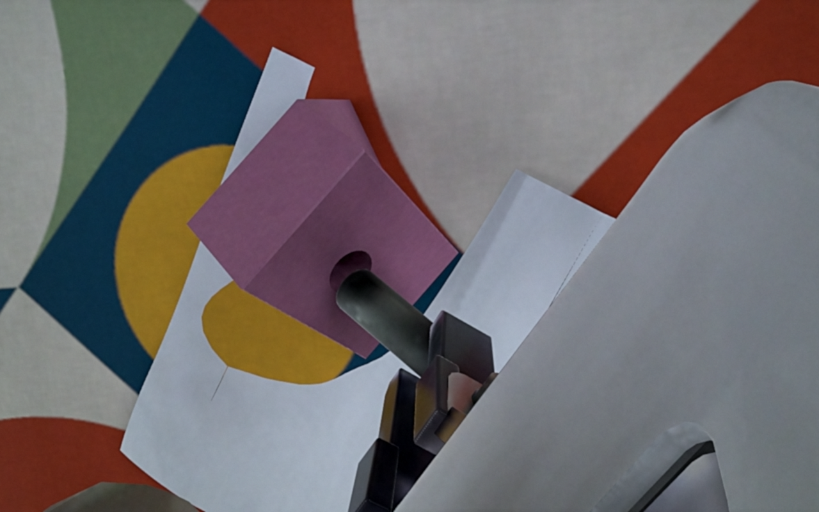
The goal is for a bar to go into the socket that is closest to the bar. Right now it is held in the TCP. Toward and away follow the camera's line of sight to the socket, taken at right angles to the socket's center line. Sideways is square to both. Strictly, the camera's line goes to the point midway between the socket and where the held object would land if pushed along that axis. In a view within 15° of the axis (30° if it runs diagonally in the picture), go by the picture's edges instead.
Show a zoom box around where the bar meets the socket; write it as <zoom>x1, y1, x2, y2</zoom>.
<zoom>250, 210, 460, 420</zoom>
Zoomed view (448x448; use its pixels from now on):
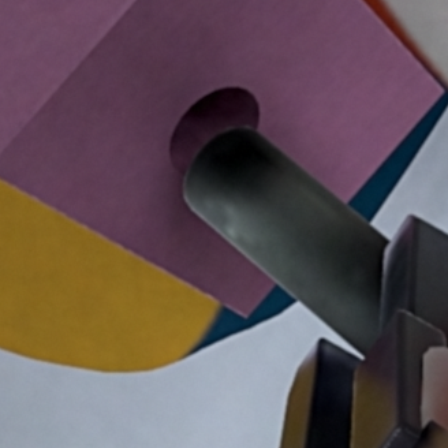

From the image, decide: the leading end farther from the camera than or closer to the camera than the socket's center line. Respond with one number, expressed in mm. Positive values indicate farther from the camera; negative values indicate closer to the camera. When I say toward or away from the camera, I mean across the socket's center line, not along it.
-0.3

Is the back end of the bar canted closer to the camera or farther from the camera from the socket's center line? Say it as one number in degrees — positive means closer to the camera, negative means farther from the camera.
-20

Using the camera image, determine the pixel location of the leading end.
[203, 151]

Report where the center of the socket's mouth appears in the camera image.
[215, 132]

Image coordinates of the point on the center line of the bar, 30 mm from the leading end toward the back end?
[352, 277]

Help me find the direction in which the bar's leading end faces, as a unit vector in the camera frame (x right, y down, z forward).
[-0.75, -0.60, 0.27]

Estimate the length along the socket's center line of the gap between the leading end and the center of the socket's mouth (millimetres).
1.0 mm

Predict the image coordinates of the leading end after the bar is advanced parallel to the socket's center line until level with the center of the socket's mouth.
[199, 147]
